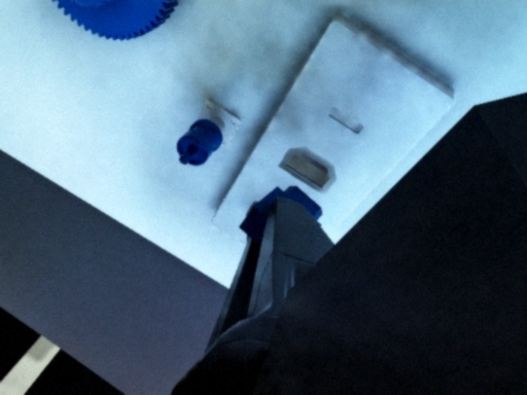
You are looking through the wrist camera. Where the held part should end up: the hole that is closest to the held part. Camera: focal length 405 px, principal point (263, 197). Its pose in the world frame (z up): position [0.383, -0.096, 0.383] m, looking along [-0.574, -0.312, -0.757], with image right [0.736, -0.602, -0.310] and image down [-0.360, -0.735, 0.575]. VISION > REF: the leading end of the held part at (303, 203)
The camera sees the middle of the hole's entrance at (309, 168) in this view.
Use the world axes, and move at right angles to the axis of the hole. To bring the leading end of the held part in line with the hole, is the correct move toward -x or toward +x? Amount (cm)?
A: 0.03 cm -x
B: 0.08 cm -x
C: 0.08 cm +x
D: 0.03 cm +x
B

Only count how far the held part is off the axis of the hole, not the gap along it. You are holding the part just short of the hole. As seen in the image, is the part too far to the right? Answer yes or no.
Yes

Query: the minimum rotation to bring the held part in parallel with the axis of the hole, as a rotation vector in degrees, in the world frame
[14, 5, 0]

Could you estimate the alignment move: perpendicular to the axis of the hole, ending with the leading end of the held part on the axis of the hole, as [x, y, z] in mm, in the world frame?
[-0.8, 3.1, 0.0]

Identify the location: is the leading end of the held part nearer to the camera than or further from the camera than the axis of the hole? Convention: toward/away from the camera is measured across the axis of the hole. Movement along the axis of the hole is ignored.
Further

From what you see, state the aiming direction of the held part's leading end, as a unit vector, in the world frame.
[0.09, -0.23, -0.97]

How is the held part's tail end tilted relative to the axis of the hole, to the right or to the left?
Left

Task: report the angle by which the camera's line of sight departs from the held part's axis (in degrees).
37.2°

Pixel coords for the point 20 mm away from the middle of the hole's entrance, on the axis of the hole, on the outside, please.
(298, 196)

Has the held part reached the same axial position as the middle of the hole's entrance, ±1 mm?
No

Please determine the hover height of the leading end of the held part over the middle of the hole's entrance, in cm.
2.12 cm
